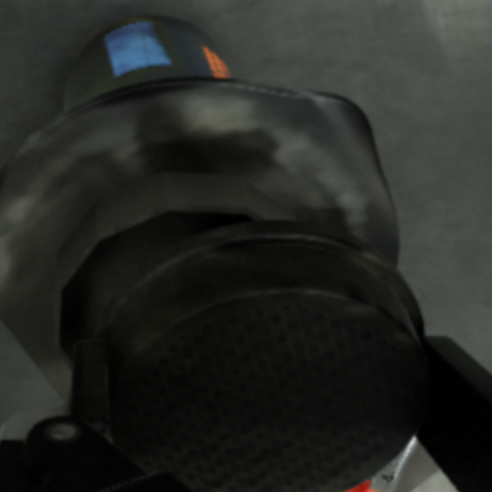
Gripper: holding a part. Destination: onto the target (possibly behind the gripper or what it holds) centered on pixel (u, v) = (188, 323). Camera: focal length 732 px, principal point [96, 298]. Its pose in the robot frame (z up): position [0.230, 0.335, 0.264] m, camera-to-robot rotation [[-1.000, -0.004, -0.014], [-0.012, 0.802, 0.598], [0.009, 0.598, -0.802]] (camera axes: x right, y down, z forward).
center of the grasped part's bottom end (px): [252, 357]
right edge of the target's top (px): [328, 293]
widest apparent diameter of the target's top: 276 px
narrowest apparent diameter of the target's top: 214 px
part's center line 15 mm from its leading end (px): [264, 405]
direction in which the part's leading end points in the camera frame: [0.00, -0.62, 0.79]
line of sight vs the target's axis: 39.4 degrees
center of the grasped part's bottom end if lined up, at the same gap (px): [190, 336]
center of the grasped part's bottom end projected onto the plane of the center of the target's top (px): [248, 344]
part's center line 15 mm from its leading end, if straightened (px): [265, 404]

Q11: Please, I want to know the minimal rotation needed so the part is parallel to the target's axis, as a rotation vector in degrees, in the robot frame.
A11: [2, 0, 0]

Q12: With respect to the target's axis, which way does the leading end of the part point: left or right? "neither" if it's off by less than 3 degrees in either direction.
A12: neither

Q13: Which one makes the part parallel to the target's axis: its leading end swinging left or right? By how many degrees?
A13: left, 0.8 degrees

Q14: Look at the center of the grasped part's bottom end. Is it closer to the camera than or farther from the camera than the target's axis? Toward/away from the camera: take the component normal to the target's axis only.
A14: farther

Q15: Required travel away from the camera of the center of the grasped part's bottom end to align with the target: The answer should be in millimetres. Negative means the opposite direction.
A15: -10.1

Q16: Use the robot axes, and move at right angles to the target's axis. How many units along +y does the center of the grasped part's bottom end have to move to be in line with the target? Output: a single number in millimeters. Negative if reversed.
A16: -6.2

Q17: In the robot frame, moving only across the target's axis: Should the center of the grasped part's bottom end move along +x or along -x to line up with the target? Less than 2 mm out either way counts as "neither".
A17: +x

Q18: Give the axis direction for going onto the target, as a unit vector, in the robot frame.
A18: [0.00, 0.00, -1.00]

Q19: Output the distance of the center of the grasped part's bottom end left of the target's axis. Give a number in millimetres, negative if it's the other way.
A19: -12.5

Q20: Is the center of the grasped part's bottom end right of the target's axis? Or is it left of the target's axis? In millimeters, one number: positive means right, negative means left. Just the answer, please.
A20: 12.5
